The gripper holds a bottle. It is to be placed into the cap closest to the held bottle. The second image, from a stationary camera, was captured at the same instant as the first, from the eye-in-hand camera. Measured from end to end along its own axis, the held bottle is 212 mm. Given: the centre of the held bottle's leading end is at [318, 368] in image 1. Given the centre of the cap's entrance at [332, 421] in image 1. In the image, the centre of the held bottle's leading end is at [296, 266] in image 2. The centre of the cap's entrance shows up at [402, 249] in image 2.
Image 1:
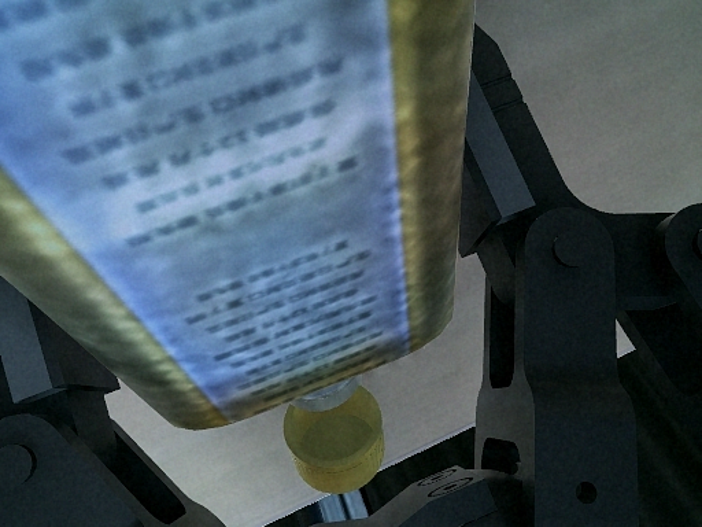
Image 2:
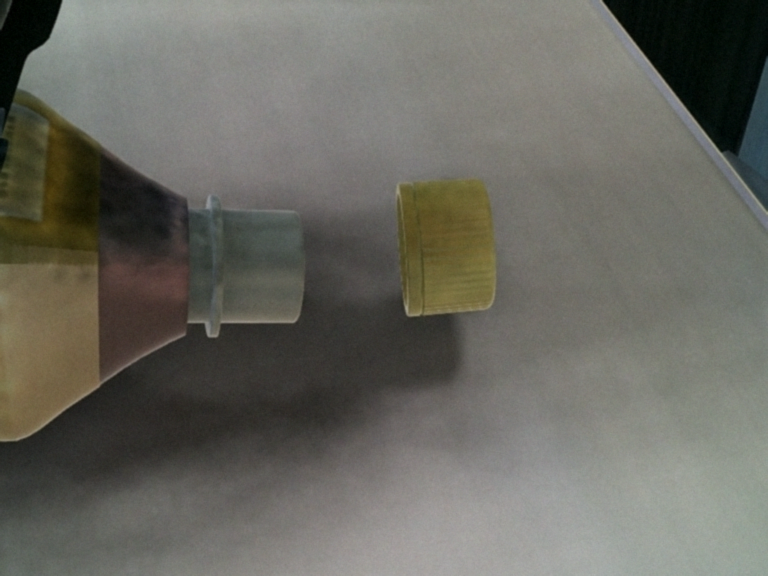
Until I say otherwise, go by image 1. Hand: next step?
Tilt the bottle's back end 3° to the right and 12° away from the viewer, pivoting on its leading end. Move the bottle 2.8 mm toward the viewer. Then guide it straight in.
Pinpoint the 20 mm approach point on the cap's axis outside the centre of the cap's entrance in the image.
[323, 384]
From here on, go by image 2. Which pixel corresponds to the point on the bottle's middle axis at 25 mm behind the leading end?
[184, 265]
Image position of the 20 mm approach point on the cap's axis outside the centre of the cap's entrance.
[314, 256]
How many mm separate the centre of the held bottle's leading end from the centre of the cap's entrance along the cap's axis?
24.4 mm
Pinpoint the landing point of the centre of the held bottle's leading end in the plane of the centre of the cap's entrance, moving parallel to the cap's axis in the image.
[402, 258]
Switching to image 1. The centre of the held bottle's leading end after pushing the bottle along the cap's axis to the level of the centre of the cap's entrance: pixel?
[329, 413]
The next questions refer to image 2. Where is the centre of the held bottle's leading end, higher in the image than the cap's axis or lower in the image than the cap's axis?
Lower
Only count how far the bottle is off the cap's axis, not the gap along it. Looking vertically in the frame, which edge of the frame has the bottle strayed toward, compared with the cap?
The bottom edge
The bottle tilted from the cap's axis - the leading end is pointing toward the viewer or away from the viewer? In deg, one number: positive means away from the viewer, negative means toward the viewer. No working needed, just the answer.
12
